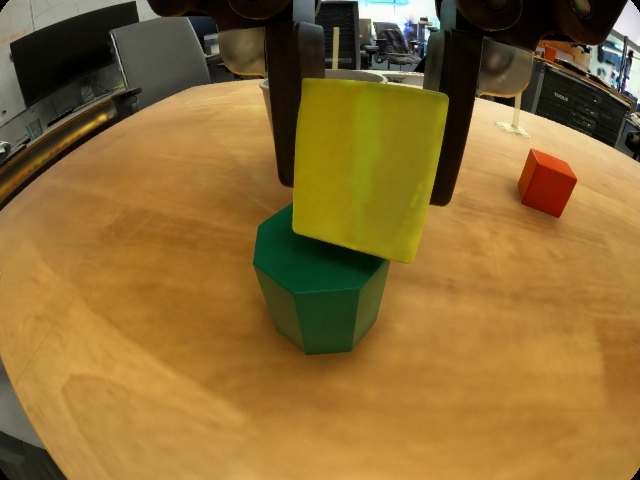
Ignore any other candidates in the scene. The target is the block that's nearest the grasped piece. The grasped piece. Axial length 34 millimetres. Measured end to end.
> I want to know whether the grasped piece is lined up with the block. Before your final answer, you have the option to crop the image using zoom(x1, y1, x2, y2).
zoom(140, 60, 450, 370)
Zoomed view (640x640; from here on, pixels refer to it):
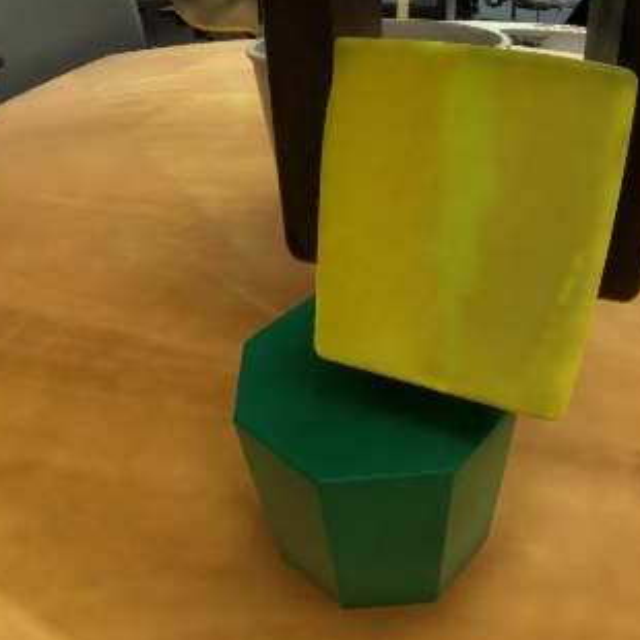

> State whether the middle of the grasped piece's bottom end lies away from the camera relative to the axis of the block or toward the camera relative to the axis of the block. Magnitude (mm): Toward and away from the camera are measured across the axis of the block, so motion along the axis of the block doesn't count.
toward, 1.0 mm

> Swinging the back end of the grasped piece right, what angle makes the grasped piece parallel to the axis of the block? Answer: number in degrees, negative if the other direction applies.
-5

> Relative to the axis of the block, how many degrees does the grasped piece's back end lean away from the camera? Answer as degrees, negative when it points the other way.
14

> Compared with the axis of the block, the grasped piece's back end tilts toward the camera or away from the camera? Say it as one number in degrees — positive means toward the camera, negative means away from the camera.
-14

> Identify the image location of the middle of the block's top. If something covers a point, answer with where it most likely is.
(373, 365)

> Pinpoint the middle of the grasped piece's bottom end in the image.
(446, 335)

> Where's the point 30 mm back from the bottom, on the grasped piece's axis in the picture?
(476, 90)

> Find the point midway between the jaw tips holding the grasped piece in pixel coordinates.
(466, 245)

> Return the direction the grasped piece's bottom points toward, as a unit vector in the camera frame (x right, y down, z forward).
[-0.07, 0.86, 0.50]

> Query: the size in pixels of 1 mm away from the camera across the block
5.1

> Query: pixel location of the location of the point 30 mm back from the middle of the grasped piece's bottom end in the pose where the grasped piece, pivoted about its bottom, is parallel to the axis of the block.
(456, 97)

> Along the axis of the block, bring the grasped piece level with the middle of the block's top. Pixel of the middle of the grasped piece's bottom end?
(443, 371)
